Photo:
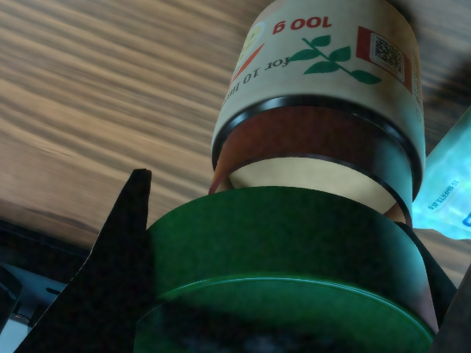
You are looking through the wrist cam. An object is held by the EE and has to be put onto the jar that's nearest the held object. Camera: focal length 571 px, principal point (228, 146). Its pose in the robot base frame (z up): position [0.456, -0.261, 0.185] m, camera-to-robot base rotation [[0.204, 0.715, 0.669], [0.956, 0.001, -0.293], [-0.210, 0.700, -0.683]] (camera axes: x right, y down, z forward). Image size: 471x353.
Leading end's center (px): (273, 290)
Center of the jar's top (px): (305, 224)
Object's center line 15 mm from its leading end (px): (273, 350)
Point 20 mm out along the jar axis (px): (296, 284)
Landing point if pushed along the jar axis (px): (293, 183)
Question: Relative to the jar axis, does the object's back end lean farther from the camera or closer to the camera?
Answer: Closer
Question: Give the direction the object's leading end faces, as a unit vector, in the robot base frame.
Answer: [0.06, -0.16, -0.98]
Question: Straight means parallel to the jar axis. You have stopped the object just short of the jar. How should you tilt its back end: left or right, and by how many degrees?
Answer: Left, 8.5°
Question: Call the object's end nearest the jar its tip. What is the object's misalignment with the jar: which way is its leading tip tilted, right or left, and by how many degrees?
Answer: Left, 8.5 degrees
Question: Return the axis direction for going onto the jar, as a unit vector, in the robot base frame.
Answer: [0.00, 0.00, -1.00]
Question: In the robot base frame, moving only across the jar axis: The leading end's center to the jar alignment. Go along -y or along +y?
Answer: +y
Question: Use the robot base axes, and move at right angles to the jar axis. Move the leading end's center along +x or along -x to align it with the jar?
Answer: +x
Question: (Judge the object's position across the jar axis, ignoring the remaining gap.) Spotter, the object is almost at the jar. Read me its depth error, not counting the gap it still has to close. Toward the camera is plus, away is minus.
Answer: +17.1 mm
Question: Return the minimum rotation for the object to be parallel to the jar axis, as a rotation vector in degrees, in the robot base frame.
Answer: [9, 3, 0]
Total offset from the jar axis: 17.8 mm
